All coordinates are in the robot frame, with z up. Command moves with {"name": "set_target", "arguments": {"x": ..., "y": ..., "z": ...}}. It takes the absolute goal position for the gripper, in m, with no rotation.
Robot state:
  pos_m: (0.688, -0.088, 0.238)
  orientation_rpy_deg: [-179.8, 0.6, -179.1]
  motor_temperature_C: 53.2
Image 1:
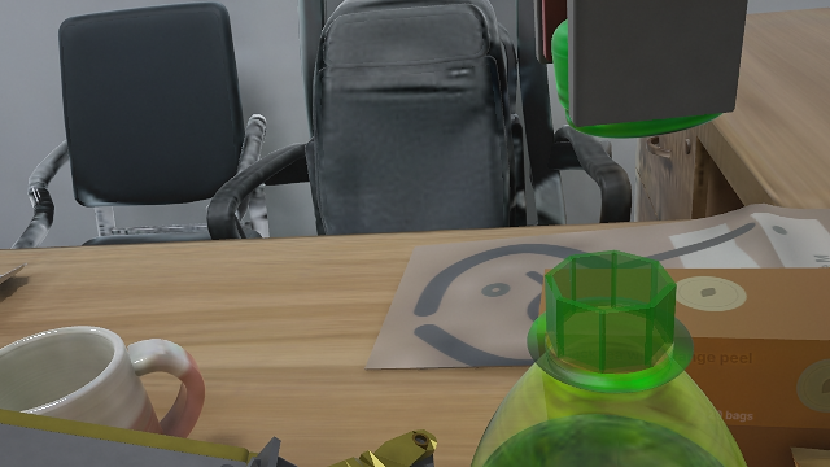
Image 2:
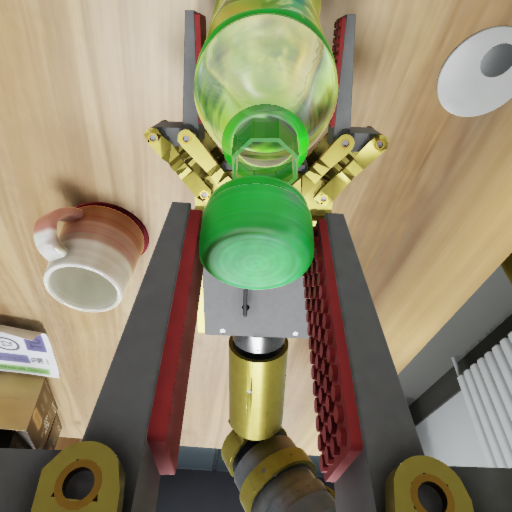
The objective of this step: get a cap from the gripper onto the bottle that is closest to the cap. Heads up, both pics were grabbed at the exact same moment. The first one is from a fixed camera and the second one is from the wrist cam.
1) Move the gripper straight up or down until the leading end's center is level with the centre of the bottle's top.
{"name": "set_target", "arguments": {"x": 0.688, "y": -0.088, "z": 0.205}}
